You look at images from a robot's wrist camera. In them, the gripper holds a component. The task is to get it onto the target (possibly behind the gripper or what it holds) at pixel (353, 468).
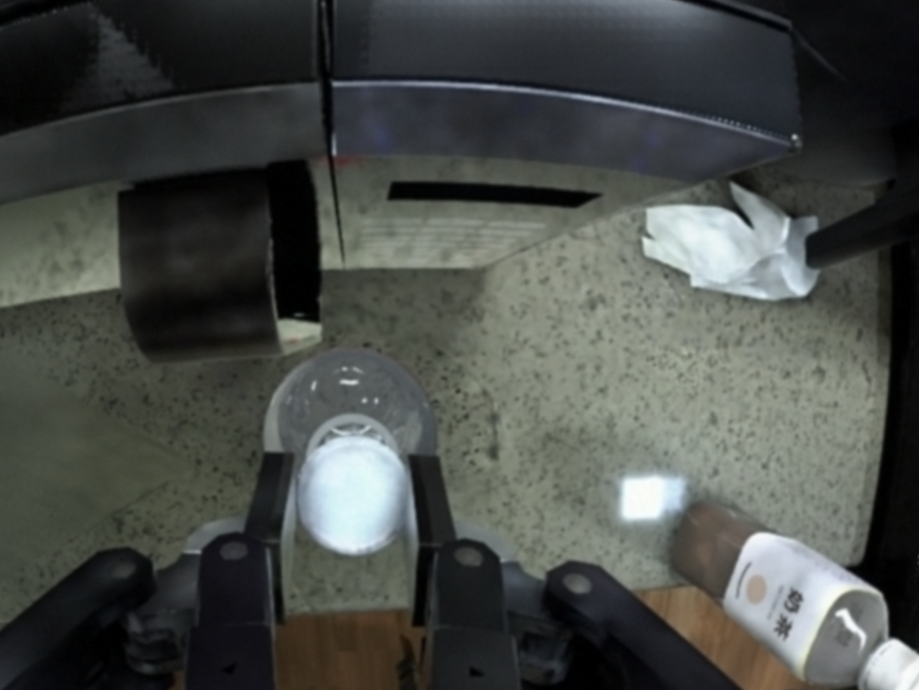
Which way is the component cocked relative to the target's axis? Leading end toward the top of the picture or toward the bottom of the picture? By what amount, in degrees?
7.6° down
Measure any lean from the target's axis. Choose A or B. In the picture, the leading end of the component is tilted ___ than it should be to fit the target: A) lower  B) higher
A
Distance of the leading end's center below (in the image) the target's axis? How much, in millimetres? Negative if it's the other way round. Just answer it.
0
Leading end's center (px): (353, 492)
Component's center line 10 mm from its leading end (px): (353, 498)
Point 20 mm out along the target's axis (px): (353, 485)
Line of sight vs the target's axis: 13.0°
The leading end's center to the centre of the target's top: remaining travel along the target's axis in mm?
Hard to tell when looking along the axis: probably 18 to 37 mm. A side view would help.
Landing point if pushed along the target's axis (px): (352, 469)
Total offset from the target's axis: 0 mm
